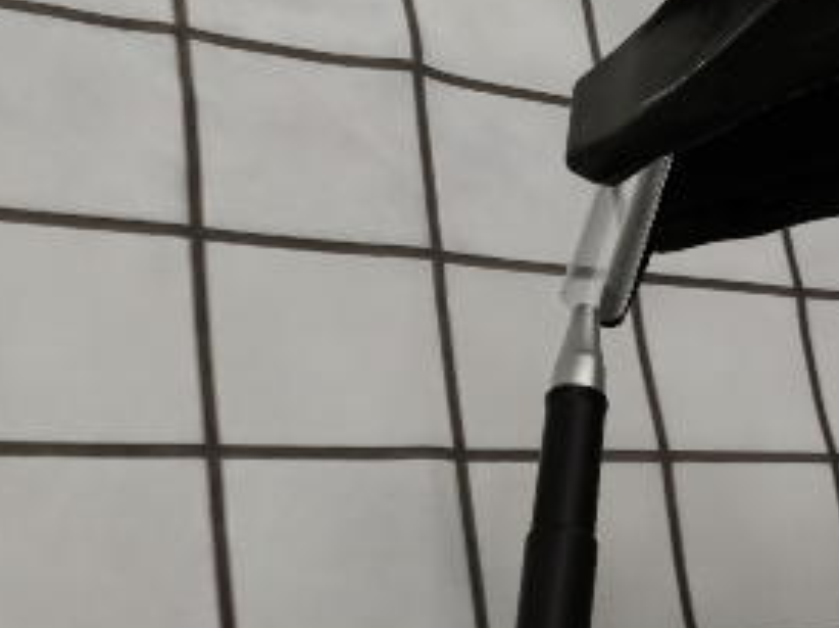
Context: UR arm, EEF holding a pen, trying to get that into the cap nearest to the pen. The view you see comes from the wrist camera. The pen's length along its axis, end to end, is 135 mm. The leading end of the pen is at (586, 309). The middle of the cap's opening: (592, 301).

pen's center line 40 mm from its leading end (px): (559, 565)
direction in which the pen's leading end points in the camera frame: [0.11, -0.83, 0.54]
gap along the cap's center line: 0.41 cm
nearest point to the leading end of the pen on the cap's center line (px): (584, 323)
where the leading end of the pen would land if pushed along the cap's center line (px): (593, 286)

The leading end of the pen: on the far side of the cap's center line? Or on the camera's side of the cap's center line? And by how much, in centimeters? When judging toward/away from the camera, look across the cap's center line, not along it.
camera's side, 0.34 cm

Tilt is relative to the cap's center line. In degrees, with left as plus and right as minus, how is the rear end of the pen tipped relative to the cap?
-10°

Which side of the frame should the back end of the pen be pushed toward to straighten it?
Left

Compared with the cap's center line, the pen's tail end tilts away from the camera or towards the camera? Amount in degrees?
towards, 3 deg

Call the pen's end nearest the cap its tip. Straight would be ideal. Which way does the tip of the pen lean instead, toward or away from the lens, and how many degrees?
Away from the lens, 3°
